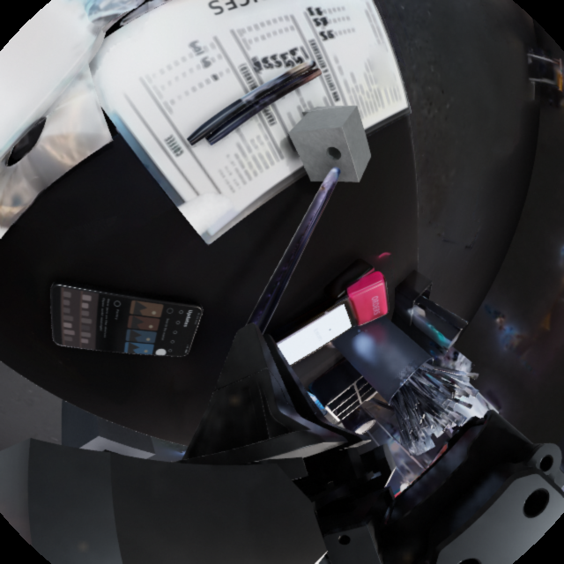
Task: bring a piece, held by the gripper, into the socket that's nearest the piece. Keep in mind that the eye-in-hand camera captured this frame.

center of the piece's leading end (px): (336, 170)
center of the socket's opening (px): (333, 153)
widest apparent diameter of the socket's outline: 16 px
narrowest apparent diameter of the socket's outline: 12 px
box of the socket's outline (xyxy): [325, 146, 341, 160]
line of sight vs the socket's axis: 40 deg
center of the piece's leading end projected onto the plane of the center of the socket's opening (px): (339, 165)
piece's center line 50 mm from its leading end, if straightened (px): (311, 213)
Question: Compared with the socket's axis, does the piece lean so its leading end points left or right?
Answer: left
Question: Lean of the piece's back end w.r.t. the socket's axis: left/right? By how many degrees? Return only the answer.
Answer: right, 2 deg
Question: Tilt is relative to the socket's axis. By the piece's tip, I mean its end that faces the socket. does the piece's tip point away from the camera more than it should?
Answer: yes
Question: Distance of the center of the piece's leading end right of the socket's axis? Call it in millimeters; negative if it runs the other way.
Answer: 8.8
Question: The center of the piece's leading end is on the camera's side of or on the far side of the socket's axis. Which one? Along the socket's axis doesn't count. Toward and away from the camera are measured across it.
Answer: far side
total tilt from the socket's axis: 3 deg
